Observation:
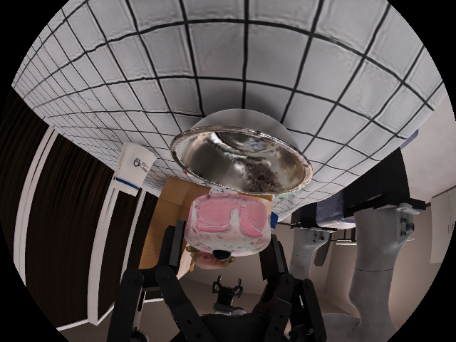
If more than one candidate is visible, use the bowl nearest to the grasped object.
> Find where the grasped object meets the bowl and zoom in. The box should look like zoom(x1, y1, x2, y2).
zoom(100, 102, 340, 342)
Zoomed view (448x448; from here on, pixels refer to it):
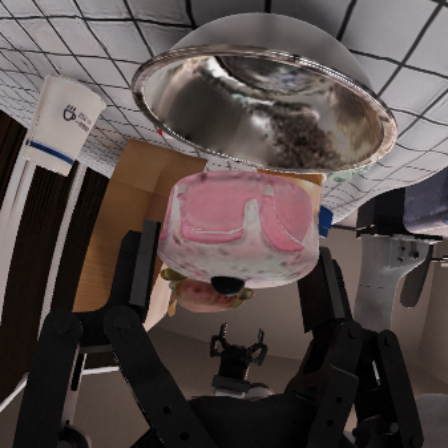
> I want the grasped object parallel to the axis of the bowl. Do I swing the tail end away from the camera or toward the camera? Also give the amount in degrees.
Away, 13°
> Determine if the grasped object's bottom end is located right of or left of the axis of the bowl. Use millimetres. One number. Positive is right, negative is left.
-0.7
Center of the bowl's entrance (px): (259, 133)
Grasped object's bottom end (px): (243, 199)
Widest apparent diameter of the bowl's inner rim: 254 px
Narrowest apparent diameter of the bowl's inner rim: 107 px
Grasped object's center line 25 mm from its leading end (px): (239, 251)
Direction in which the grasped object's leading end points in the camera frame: [0.08, -0.82, 0.57]
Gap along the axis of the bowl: 34.3 mm
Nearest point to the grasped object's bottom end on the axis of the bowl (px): (245, 199)
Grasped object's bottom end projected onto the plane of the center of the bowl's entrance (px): (258, 132)
